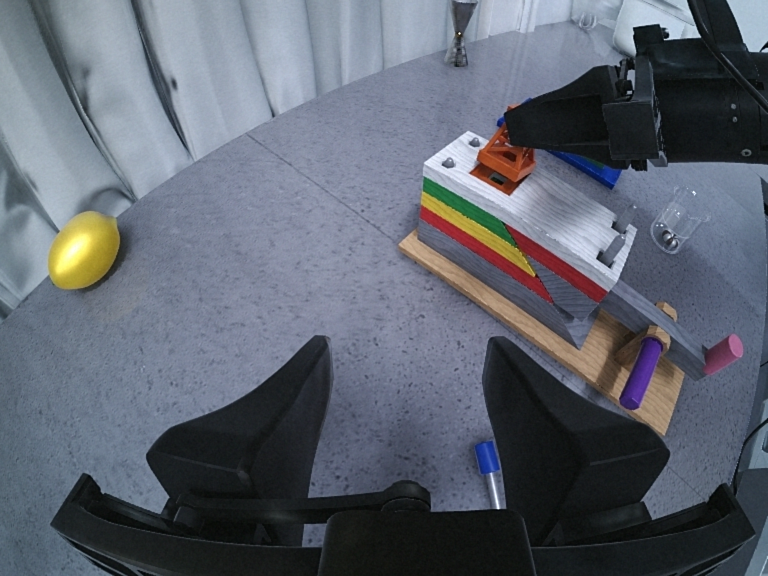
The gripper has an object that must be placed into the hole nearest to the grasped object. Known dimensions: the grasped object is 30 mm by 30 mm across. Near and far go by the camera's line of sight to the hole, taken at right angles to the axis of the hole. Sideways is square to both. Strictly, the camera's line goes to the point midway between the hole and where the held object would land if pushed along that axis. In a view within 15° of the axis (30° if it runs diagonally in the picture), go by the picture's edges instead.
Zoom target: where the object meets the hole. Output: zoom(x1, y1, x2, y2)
zoom(450, 120, 590, 260)
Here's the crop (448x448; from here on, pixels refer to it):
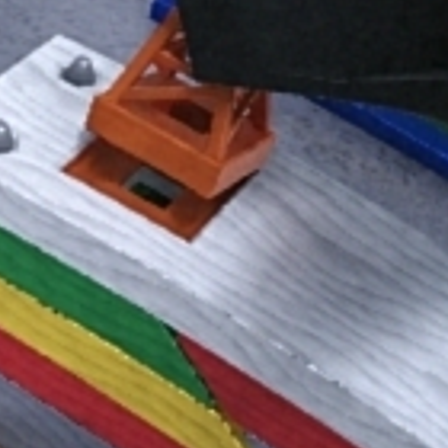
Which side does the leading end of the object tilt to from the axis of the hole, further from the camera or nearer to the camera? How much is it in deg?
12° nearer
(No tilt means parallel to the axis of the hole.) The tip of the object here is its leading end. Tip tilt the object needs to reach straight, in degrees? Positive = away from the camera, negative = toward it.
+12°
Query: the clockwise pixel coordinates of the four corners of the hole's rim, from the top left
(54, 166), (129, 102), (257, 170), (190, 243)
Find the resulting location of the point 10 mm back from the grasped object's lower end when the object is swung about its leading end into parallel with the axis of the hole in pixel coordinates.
(187, 108)
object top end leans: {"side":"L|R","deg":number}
{"side":"R","deg":4}
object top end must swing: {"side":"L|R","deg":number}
{"side":"L","deg":4}
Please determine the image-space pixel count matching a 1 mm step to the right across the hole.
4.9
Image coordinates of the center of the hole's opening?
(158, 167)
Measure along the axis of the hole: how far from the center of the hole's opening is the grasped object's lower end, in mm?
4.1 mm
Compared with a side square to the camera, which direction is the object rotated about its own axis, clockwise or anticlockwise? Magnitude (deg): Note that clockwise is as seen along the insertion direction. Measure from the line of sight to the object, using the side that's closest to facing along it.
19° clockwise
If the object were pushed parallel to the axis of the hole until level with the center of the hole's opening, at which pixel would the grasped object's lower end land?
(172, 161)
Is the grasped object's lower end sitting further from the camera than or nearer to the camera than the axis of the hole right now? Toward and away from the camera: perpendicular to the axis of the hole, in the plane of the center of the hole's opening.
Further
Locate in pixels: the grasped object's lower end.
(176, 146)
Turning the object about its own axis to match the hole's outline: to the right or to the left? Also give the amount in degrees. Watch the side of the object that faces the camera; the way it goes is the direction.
3° right
